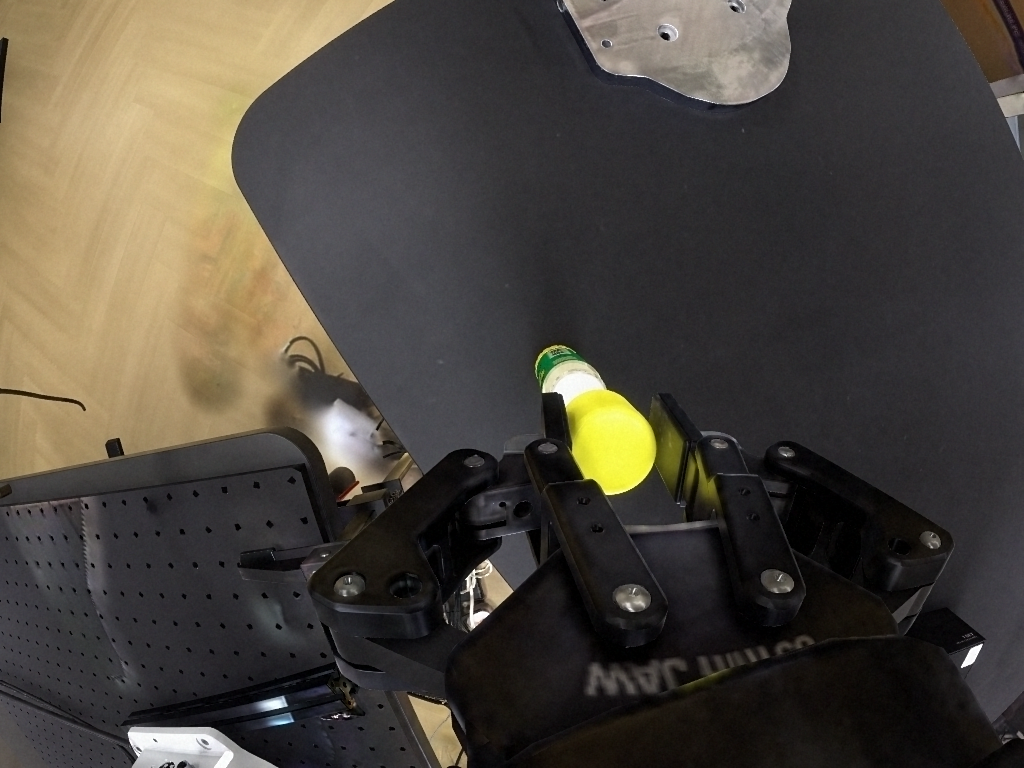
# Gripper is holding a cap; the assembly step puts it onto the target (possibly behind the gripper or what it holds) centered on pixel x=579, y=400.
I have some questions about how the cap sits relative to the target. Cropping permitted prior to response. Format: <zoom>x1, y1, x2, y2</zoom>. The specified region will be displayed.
<zoom>520, 350, 670, 500</zoom>
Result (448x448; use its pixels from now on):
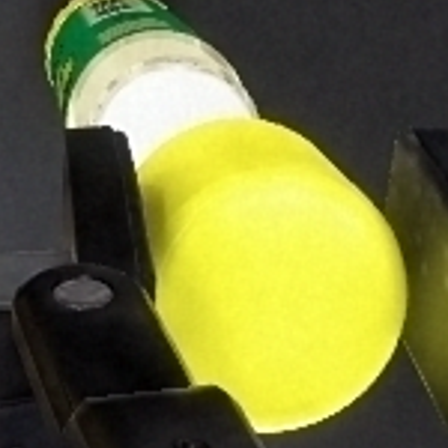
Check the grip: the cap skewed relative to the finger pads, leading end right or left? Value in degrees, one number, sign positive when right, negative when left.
-1
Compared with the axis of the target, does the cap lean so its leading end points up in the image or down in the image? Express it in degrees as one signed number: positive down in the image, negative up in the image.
-1
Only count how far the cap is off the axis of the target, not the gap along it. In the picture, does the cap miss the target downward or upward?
It misses downward in the picture.
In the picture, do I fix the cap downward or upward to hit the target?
Fix it upward in the picture.
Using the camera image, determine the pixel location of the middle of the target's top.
(178, 150)
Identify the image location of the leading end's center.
(233, 236)
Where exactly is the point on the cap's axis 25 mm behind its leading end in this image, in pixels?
(269, 296)
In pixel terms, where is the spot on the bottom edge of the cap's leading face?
(227, 350)
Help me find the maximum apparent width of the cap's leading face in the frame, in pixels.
242 px
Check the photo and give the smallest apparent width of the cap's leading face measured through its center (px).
228 px
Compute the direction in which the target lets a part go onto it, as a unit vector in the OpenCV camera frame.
[0.01, -0.16, 0.99]
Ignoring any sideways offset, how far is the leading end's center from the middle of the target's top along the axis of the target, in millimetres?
Can't tell exactly when looking along the axis: about 23 to 45 mm. A look from the side would help.
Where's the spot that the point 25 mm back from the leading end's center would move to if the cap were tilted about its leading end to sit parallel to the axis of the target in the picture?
(269, 293)
